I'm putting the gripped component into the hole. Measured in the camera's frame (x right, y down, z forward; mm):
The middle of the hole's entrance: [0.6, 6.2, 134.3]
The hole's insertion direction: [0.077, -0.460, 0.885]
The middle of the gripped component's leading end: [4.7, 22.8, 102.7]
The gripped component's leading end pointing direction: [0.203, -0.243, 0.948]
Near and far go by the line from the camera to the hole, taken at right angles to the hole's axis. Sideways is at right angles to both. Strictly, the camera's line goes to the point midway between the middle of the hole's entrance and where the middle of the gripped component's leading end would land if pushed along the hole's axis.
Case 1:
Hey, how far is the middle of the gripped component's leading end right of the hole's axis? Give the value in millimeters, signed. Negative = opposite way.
6.8
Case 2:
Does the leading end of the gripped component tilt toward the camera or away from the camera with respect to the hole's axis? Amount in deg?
away, 12°
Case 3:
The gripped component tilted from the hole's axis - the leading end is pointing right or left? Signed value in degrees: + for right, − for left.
8
